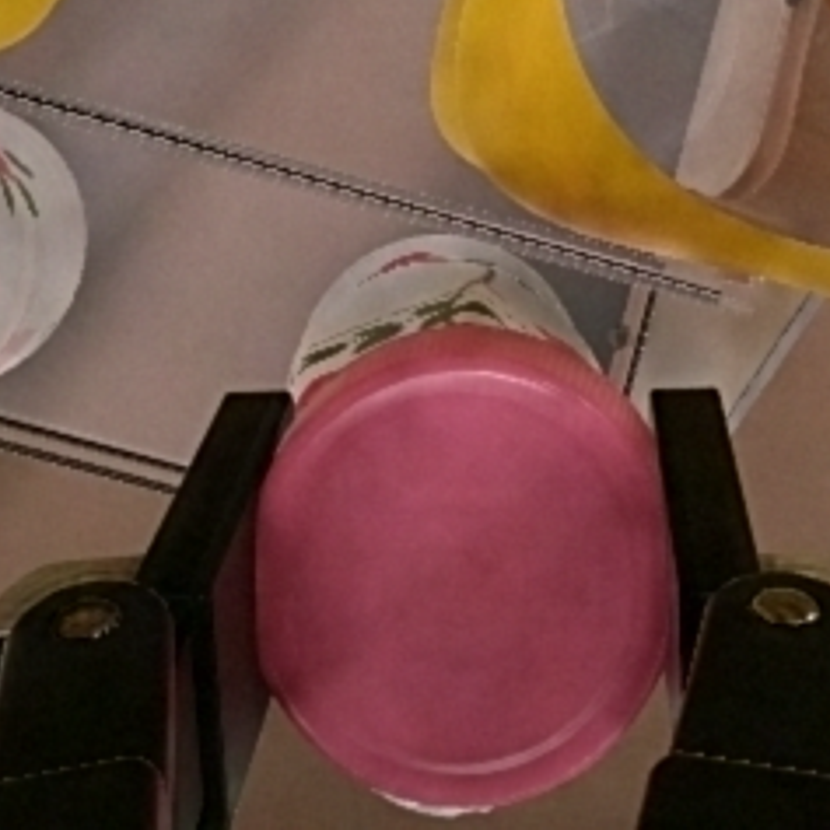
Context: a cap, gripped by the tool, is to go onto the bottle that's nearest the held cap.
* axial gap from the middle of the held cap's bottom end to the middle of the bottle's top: 35.0 mm
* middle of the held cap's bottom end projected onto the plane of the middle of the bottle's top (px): (459, 461)
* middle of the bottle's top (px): (459, 658)
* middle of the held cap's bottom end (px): (468, 544)

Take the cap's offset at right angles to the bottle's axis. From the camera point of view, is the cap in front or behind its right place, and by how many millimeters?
In front, 22.1 mm

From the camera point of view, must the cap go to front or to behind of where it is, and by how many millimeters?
To behind, 22.1 mm
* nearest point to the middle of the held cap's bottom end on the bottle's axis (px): (469, 789)

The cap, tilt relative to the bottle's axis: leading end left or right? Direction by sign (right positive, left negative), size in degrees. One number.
6

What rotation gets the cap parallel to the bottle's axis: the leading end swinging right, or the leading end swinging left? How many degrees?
left, 6°
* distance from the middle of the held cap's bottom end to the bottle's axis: 22.2 mm
